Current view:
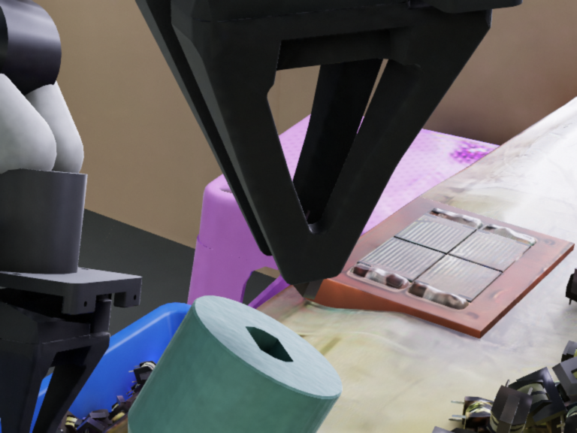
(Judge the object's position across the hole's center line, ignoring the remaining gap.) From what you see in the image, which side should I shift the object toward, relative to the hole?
The right
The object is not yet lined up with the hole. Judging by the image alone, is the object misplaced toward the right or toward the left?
Toward the left
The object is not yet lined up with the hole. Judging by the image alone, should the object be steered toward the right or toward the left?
Toward the right
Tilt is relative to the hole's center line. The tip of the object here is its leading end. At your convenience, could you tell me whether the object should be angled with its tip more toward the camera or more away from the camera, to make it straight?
Toward
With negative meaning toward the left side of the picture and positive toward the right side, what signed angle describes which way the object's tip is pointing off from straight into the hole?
+7.0°
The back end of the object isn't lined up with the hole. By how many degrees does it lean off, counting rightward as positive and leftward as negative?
-7.0°
